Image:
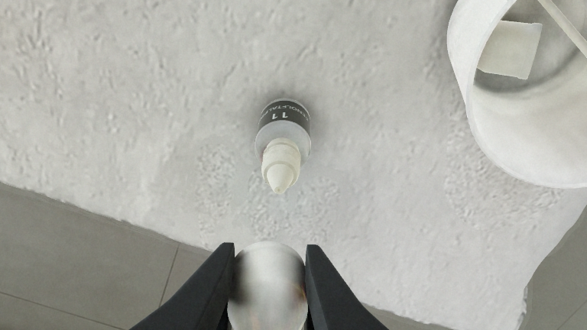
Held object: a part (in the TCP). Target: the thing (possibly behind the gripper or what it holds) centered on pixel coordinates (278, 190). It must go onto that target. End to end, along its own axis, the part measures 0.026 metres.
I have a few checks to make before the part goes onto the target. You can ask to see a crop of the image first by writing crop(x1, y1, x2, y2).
crop(180, 100, 410, 330)
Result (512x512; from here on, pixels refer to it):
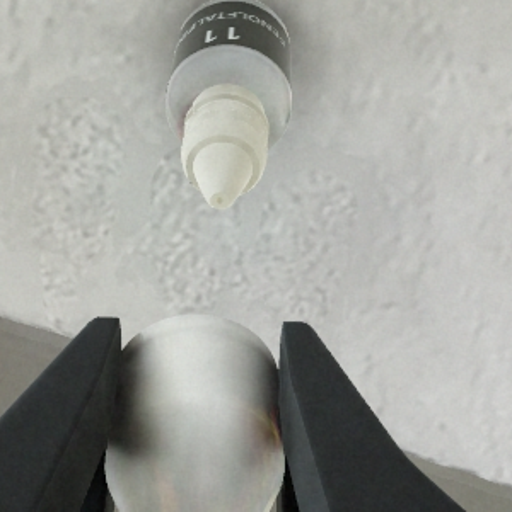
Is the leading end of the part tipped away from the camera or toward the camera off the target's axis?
Away
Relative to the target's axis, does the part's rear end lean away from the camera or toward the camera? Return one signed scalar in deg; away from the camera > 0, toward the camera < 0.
-6.6
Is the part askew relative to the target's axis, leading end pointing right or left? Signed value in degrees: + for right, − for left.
-5.0
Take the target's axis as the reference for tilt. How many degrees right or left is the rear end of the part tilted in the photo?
5.0° right.
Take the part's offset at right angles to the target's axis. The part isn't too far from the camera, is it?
Yes, it is.
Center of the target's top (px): [219, 200]
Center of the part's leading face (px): [195, 382]
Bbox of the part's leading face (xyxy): [112, 312, 278, 448]
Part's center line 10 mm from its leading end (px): [195, 440]
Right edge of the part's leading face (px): [278, 389]
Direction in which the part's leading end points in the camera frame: [-0.05, -0.40, 0.91]
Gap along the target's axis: 35.5 mm
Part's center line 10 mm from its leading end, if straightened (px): [186, 447]
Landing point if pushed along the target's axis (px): [220, 214]
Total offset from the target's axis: 2.4 mm
